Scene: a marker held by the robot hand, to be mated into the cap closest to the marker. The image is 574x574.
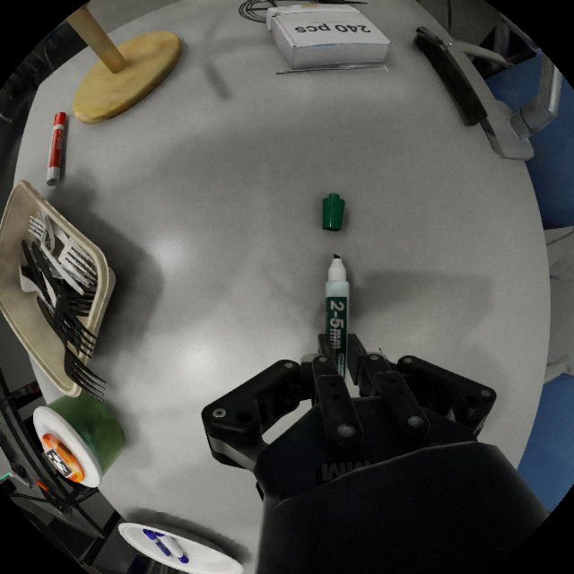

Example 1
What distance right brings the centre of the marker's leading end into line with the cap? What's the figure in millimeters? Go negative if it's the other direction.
-4
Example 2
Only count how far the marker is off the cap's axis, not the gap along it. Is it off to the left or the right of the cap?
right
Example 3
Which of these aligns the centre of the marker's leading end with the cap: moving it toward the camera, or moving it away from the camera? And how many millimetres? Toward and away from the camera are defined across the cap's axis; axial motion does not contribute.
Can't tell exactly from this view: probably between 12 mm toward and 5 mm away. I'd look again from closer, or from another side.
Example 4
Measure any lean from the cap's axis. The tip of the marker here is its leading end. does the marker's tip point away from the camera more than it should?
yes
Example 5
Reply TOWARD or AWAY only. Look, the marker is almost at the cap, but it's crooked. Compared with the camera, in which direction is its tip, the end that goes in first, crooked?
AWAY
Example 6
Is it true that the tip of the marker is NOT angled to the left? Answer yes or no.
no
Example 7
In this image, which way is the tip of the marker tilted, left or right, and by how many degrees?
Left, 6 degrees
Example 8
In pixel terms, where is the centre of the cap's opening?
(331, 229)
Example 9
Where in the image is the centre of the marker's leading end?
(335, 253)
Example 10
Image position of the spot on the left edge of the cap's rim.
(323, 228)
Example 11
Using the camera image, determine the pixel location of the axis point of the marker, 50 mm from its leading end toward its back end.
(335, 320)
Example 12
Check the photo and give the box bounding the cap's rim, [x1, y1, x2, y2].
[323, 227, 340, 231]
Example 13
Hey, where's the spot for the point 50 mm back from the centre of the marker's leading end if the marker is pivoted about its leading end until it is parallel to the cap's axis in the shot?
(328, 319)
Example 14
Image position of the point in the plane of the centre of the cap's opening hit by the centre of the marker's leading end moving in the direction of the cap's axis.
(337, 229)
